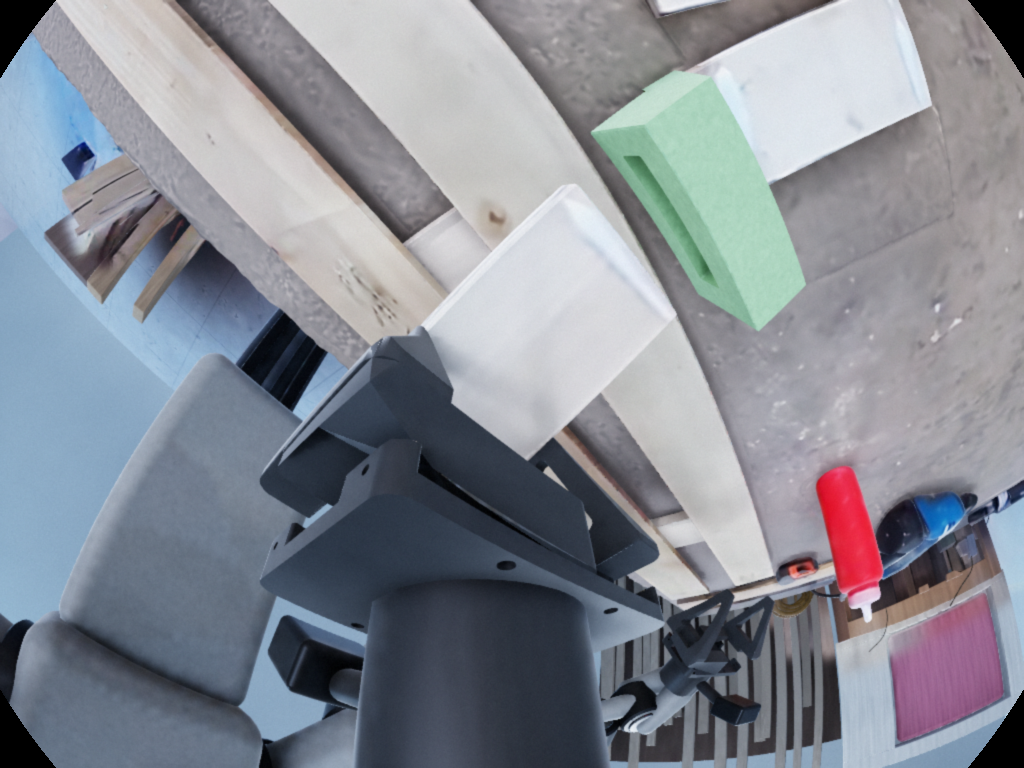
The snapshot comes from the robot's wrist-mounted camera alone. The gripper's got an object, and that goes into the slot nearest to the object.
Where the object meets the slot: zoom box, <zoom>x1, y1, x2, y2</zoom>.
<zoom>400, 10, 850, 460</zoom>
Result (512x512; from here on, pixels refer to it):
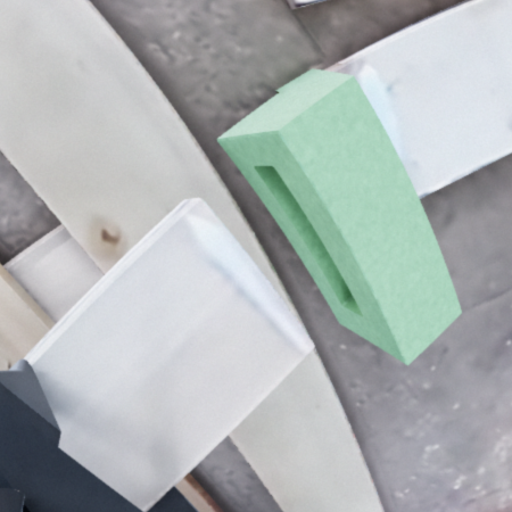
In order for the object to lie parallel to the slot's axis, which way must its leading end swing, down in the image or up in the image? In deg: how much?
down, 4°
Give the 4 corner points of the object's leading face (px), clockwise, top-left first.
(188, 197), (204, 195), (316, 346), (297, 338)
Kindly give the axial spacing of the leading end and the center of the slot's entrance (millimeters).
32 mm
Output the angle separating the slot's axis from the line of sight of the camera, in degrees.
70°
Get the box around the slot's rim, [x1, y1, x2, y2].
[252, 165, 364, 317]
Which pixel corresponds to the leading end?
(258, 274)
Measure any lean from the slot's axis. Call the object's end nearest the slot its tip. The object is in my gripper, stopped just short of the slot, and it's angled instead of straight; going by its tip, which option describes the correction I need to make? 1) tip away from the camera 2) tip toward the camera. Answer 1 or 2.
2
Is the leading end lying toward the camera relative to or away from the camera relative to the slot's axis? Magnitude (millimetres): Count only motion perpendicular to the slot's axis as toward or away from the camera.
toward, 17 mm
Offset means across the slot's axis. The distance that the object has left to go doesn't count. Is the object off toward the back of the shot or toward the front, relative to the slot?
Toward the front
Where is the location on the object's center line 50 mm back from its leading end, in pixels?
(167, 364)
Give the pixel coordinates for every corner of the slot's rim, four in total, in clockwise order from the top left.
(252, 165), (273, 165), (364, 317), (342, 305)
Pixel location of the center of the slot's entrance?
(313, 243)
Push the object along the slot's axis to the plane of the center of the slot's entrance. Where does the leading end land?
(315, 224)
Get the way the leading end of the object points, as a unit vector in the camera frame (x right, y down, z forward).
[0.70, -0.71, -0.11]
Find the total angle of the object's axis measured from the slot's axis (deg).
8°
